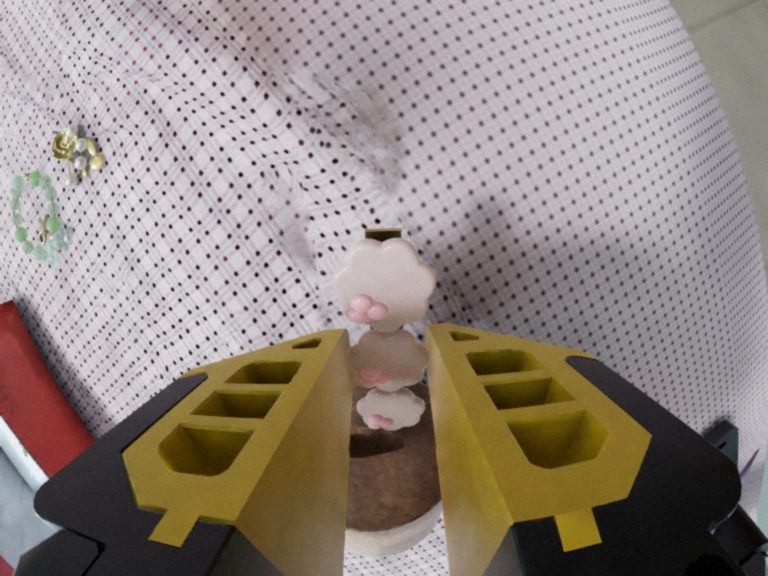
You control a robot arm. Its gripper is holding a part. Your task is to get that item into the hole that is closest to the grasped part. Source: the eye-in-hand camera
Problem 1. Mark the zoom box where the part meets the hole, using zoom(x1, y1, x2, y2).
zoom(260, 240, 540, 520)
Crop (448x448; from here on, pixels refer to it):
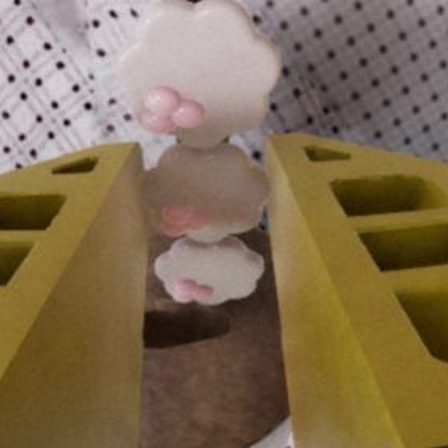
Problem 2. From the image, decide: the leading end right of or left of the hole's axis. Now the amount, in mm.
right, 7.6 mm
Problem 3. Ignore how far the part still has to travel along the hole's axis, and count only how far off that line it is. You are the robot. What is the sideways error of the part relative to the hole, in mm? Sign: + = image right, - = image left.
+7.6 mm
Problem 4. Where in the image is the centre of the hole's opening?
(173, 323)
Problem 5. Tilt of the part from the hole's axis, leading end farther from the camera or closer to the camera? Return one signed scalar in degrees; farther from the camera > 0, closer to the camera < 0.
0
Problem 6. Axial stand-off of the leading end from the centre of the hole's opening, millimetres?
2.7 mm
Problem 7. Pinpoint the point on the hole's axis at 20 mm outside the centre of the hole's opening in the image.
(165, 272)
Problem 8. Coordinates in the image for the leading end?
(211, 300)
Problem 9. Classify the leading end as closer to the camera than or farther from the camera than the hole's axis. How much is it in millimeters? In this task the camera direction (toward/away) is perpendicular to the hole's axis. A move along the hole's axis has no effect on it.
farther, 2.9 mm
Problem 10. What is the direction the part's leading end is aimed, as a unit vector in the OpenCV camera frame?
[0.04, 0.74, 0.67]
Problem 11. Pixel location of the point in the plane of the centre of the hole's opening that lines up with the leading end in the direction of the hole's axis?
(211, 306)
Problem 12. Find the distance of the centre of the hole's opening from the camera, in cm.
12.1 cm
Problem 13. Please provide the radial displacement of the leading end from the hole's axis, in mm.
8.2 mm
